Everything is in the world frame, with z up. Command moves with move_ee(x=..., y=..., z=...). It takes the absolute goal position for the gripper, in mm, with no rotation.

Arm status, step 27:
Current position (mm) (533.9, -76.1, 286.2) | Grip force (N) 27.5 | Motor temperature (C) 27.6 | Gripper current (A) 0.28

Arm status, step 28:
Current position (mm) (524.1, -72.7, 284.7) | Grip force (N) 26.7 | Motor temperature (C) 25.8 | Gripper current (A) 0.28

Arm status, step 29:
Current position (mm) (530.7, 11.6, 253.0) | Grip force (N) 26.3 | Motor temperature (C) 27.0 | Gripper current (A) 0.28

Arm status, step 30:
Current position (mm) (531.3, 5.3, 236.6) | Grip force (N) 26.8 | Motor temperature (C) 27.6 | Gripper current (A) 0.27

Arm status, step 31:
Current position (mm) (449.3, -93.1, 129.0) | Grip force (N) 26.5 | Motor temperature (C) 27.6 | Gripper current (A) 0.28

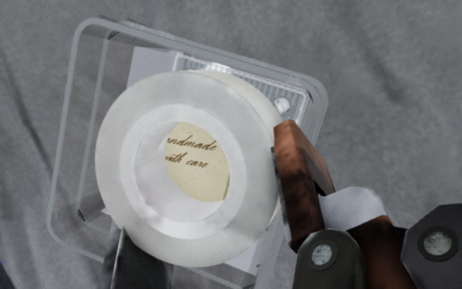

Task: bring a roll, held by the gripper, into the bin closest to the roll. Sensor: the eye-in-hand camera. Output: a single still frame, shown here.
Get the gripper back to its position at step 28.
move_ee(x=524.1, y=-72.7, z=284.7)
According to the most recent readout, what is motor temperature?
27.6 C
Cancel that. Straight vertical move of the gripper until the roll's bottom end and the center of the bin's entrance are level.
move_ee(x=449.3, y=-93.1, z=101.2)
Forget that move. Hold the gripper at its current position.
move_ee(x=449.3, y=-93.1, z=129.0)
